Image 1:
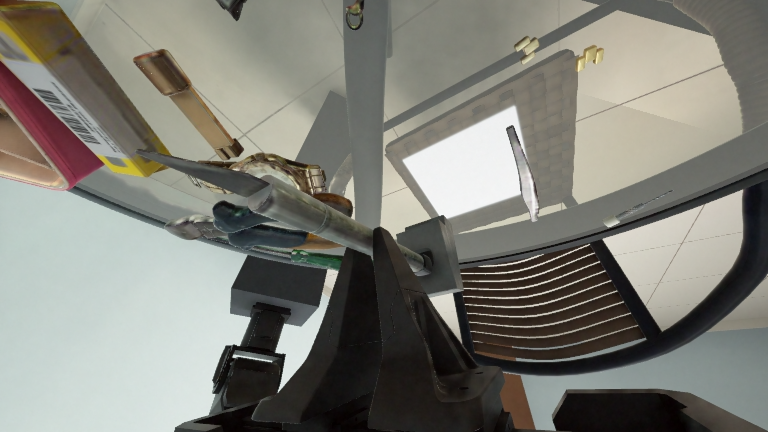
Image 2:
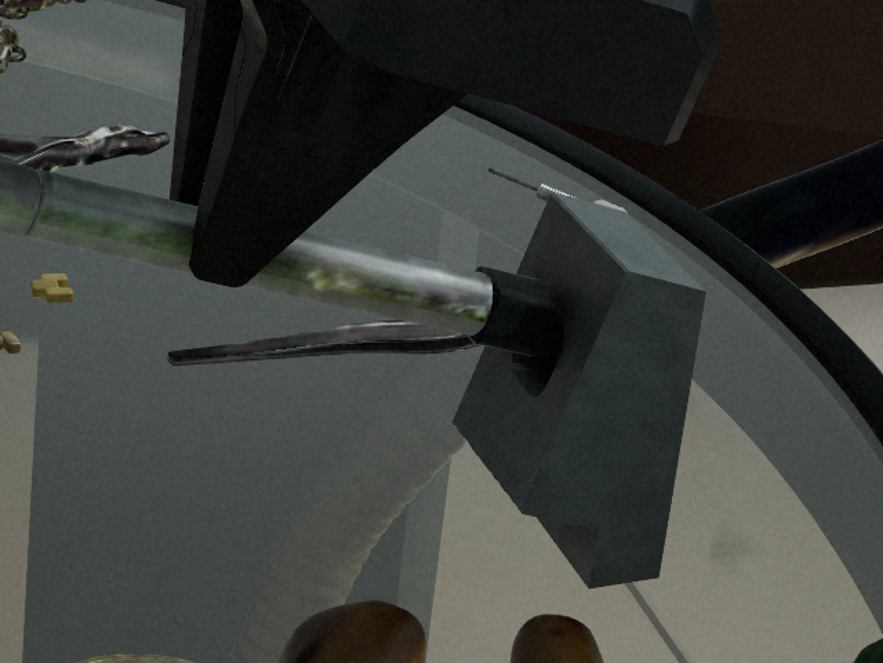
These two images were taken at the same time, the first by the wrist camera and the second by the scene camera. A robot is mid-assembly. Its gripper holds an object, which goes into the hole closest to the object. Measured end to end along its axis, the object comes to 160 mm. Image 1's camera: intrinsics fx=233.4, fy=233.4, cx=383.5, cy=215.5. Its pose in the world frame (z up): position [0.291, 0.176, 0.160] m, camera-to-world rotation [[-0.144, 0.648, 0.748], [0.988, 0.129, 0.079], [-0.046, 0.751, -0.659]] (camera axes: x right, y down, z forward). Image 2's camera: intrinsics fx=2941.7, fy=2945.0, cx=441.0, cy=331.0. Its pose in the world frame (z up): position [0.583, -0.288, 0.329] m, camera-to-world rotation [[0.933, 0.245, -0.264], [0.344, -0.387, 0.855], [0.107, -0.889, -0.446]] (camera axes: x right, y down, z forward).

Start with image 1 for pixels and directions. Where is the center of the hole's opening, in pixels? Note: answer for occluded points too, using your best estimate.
(422, 259)
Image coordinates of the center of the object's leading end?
(423, 266)
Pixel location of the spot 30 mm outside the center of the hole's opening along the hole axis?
(405, 251)
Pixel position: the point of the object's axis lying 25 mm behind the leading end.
(409, 260)
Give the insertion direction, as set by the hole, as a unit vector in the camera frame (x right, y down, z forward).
[0.52, 0.33, 0.79]
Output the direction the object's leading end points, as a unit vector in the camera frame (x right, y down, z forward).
[0.52, 0.34, 0.78]
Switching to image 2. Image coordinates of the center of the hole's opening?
(537, 349)
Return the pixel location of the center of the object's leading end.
(539, 318)
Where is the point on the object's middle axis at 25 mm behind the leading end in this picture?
(430, 293)
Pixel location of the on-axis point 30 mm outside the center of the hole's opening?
(409, 318)
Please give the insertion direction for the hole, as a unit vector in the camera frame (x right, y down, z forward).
[0.86, 0.21, 0.47]
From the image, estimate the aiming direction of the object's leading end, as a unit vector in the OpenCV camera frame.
[0.87, 0.19, 0.46]
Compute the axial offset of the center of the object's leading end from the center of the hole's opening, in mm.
2.4
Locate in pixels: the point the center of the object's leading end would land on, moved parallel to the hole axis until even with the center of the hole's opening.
(549, 321)
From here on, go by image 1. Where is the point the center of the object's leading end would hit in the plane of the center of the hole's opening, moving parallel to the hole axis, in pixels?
(424, 266)
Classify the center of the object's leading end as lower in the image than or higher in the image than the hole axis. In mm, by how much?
4.8 mm lower
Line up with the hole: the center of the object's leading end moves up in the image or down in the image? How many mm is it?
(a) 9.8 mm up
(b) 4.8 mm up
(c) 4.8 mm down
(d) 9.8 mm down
b
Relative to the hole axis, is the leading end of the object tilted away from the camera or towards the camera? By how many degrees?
1° towards
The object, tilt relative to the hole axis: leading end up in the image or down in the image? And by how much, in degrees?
1° down
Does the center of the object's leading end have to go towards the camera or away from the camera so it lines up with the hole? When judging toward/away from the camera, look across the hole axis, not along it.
away
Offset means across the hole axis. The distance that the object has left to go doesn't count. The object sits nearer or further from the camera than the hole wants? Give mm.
Nearer, 4.1 mm.
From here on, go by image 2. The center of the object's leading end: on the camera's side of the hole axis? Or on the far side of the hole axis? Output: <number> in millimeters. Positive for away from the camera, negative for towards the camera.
-1.7
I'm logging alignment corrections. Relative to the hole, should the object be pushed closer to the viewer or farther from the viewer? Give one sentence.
It should be pushed farther from the viewer.
